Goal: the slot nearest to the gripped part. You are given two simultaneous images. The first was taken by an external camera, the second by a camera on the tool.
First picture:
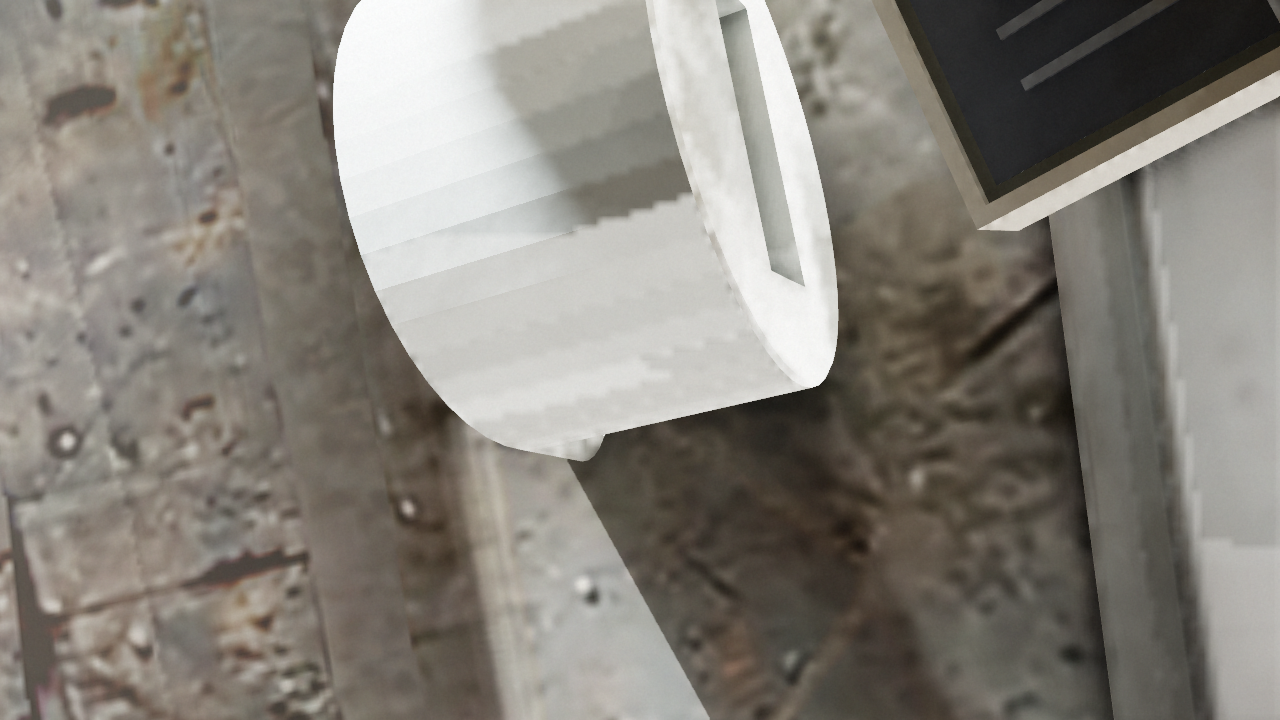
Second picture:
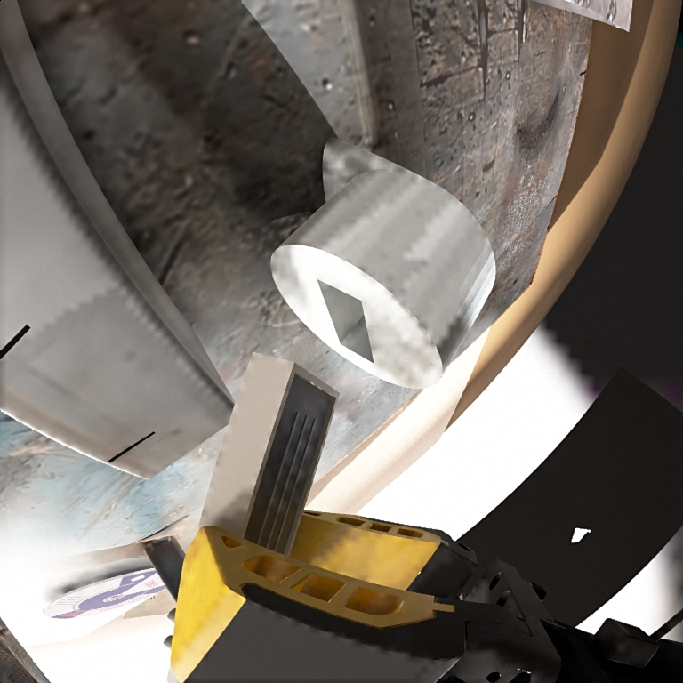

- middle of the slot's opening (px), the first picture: [757, 130]
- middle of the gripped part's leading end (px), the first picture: [935, 93]
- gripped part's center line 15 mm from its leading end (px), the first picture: [1039, 28]
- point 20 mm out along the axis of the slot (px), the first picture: [900, 84]
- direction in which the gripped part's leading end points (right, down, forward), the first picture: [-0.70, 0.39, 0.60]
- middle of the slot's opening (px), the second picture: [348, 326]
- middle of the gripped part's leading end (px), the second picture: [302, 375]
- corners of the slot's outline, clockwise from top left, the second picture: [316, 278], [361, 300], [374, 363], [340, 344]
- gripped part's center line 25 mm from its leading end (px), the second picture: [278, 448]
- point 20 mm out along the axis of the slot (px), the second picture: [313, 371]
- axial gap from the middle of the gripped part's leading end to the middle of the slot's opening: 23.8 mm
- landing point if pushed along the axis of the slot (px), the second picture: [344, 321]
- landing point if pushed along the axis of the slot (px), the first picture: [763, 147]

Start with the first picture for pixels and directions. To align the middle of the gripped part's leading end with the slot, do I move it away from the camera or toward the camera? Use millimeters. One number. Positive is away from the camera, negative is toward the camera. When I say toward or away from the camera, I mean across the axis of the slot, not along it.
-0.5

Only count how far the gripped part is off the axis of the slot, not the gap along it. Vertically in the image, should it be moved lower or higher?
Higher

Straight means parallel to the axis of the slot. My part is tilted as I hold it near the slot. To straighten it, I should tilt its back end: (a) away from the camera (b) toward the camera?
a

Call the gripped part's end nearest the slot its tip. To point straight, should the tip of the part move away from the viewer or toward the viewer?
toward

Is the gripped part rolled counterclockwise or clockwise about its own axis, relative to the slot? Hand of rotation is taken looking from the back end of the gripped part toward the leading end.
counterclockwise
